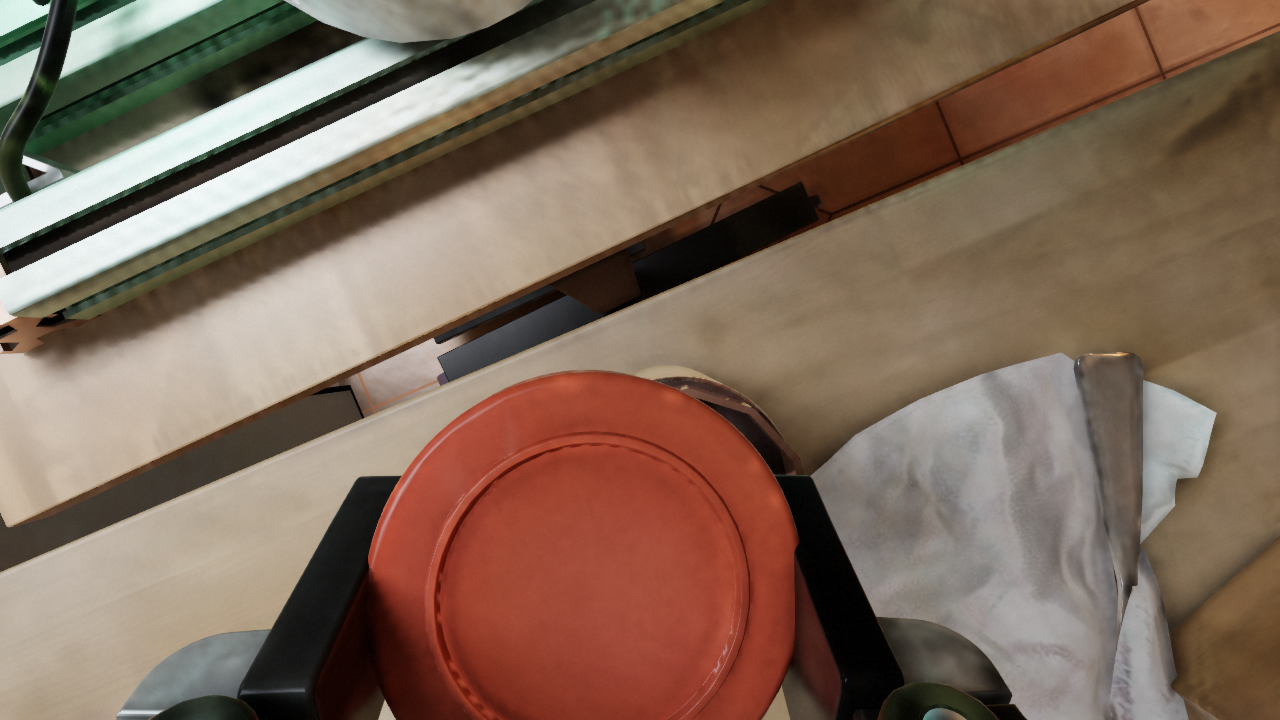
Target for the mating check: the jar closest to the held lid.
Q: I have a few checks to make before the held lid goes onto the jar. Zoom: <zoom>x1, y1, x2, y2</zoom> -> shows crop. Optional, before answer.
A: <zoom>250, 50, 920, 720</zoom>
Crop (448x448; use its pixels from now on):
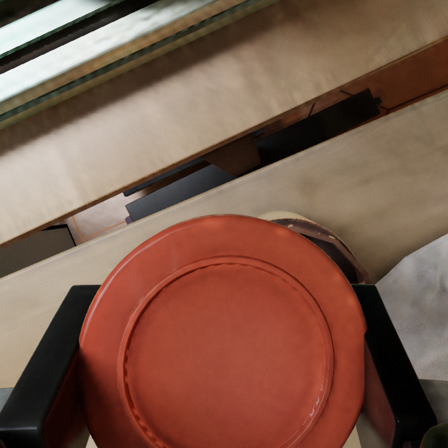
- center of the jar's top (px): (290, 312)
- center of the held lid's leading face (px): (224, 340)
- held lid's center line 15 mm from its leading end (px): (225, 359)
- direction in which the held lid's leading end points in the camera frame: [-0.09, 0.05, 0.99]
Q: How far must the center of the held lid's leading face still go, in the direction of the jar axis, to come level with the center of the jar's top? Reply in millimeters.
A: Can't tell exactly from nearly end-on: about 21 to 35 mm. A look from the side would help.
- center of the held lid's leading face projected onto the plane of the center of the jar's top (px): (235, 307)
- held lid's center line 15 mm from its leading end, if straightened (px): (216, 365)
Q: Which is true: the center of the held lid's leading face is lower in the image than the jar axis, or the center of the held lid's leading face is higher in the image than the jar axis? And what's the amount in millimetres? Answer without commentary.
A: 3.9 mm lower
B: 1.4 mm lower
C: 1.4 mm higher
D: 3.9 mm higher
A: C
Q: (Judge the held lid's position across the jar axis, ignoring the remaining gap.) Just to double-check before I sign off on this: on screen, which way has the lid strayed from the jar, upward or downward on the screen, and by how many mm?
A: Upward, 1.4 mm
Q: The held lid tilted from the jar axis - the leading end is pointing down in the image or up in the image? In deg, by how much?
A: down, 4°
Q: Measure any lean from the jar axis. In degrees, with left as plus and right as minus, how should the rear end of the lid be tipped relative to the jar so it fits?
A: +7°
